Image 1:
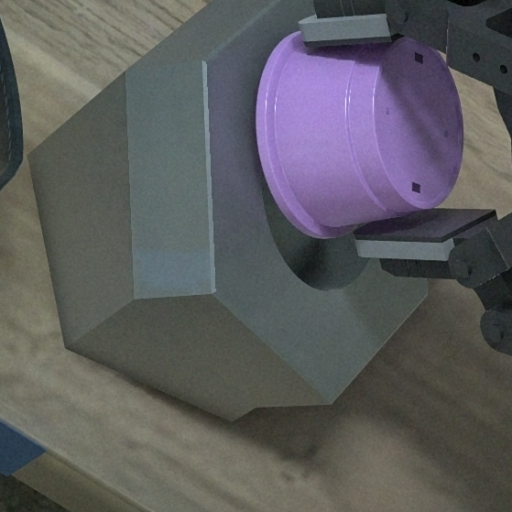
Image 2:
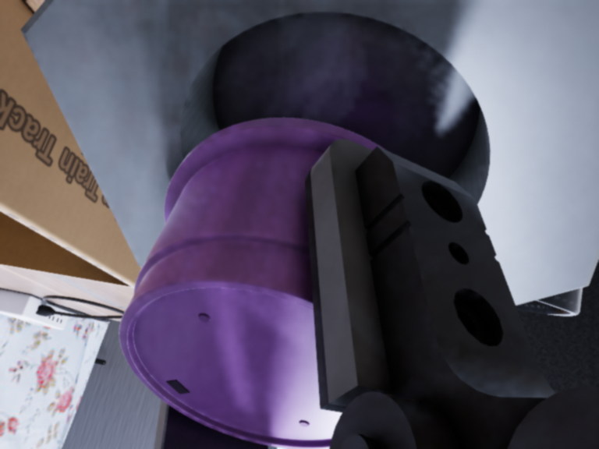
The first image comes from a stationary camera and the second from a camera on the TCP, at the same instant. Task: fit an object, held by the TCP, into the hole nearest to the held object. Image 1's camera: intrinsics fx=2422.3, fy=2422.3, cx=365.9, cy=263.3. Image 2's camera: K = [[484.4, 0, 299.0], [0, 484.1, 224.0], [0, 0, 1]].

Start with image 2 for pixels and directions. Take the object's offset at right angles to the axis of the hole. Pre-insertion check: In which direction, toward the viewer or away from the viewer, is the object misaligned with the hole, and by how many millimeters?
Away from the viewer, 16 mm
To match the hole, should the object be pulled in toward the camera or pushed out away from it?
Pulled in
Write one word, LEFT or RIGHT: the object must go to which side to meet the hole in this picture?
RIGHT
